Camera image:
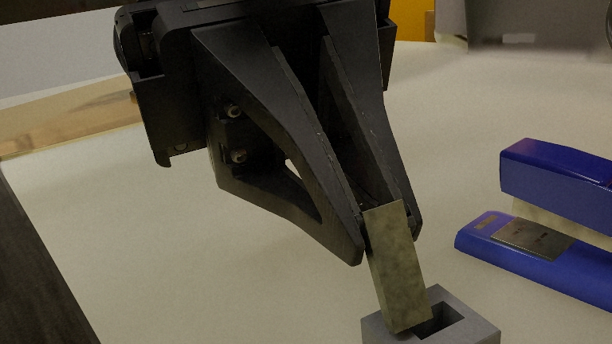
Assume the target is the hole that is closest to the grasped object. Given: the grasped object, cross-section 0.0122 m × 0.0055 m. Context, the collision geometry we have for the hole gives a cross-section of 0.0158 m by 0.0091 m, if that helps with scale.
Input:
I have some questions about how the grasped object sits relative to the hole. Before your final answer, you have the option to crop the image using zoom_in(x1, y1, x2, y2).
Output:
zoom_in(320, 134, 530, 344)
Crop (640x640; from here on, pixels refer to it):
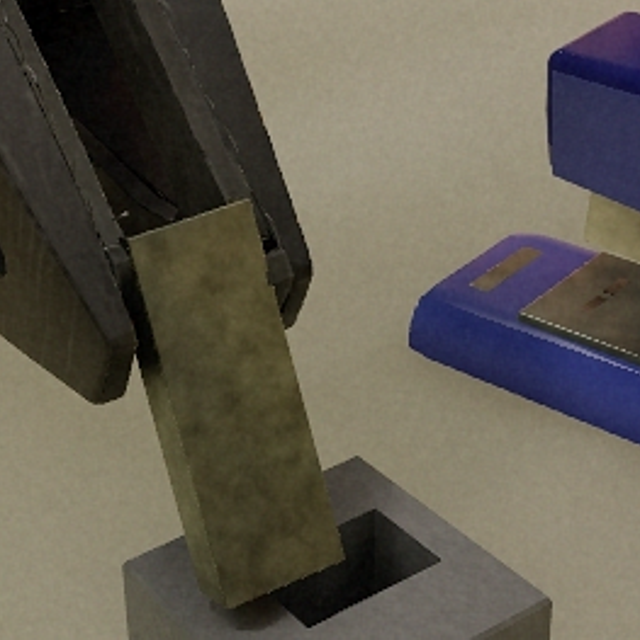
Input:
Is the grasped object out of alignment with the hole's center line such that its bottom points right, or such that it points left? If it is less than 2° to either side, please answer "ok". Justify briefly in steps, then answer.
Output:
Bottom at (272, 575)
30 mm back along its center line: (187, 259)
If it were straight, that would be at (263, 289)
The difference has a component of 80.8 px left
At about 11.89 px/mm, that's 80.8 / 11.89 = 6.8 mm
Its tail end leans asin(6.8 / 30) = 13° that way, so its bottom points right
So: Right
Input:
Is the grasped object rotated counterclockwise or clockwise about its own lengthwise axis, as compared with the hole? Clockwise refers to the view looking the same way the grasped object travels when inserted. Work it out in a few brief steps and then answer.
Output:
Across its bottom, its midline runs from (213, 600) to (330, 551)
Matched to the hole, that would run from (217, 602) to (326, 549)
So it's rolled about 6° clockwise
So: Clockwise
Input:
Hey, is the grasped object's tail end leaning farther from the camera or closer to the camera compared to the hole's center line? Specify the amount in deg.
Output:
17° farther
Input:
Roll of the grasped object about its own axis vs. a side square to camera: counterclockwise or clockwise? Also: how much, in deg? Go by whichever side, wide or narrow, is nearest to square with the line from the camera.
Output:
24° counterclockwise
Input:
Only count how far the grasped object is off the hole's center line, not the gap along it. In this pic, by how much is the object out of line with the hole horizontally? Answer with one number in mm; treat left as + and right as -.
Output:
+6.3 mm
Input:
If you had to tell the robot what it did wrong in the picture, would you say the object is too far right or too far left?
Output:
I'd say it's too far left.
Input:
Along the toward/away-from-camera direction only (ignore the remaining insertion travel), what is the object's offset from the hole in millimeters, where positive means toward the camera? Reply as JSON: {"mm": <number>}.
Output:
{"mm": 5.5}
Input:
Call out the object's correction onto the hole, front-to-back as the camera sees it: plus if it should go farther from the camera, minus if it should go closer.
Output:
+5.5 mm
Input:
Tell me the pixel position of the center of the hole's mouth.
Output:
(343, 565)
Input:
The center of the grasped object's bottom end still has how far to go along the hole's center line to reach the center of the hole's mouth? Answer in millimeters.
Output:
3.2 mm
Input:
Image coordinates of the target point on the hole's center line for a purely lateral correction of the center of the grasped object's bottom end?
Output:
(343, 538)
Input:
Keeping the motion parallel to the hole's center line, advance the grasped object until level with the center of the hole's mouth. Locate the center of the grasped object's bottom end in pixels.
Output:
(273, 602)
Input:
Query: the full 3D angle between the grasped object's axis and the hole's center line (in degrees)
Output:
21
